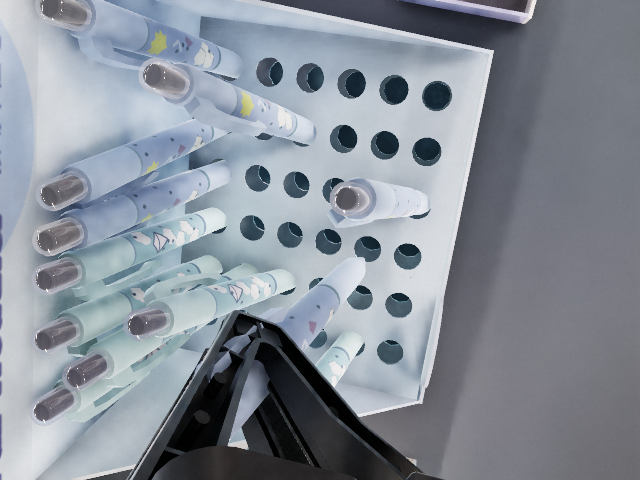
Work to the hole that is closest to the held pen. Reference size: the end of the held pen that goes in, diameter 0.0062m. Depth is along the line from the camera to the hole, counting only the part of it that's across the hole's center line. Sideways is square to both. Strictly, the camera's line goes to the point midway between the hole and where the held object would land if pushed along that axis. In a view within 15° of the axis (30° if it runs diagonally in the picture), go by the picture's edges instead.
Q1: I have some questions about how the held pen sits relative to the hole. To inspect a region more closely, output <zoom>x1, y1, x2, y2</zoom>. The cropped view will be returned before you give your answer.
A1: <zoom>320, 200, 420, 300</zoom>
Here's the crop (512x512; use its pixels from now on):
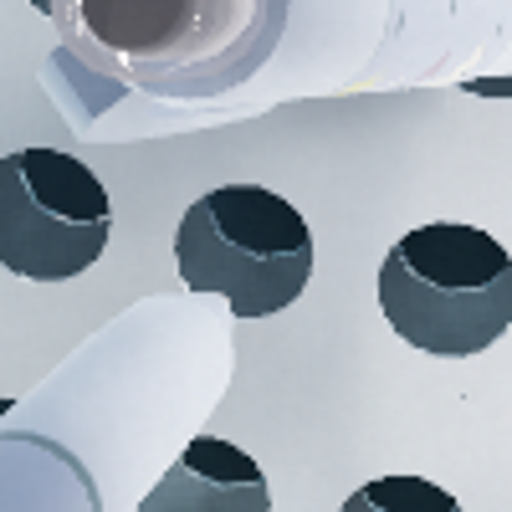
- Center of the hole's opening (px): (243, 253)
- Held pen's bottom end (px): (216, 308)
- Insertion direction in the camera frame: [0.19, -0.25, 0.95]
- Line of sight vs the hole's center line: 17 degrees
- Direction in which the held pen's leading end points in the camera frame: [0.31, -0.22, 0.93]
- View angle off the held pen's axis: 20 degrees
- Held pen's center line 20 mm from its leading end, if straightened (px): (183, 386)
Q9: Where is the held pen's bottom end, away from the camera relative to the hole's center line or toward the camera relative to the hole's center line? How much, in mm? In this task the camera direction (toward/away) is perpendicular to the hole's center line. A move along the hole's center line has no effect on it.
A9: Toward, 0.4 mm
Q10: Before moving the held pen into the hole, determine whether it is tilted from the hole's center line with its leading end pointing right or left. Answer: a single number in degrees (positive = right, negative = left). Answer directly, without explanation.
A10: 7
